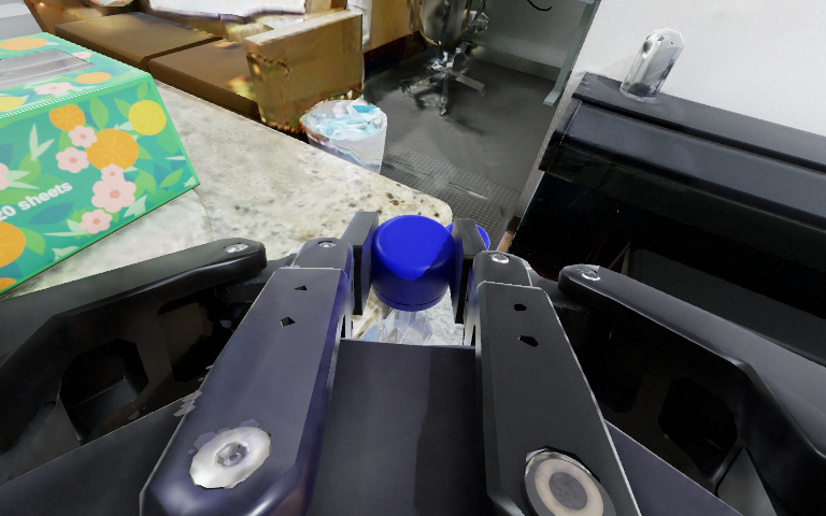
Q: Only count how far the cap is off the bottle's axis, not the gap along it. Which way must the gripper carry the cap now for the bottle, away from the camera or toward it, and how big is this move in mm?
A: Away from the camera, 2.7 mm.
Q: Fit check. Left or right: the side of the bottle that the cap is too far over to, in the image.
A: Left
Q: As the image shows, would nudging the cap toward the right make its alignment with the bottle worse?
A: No
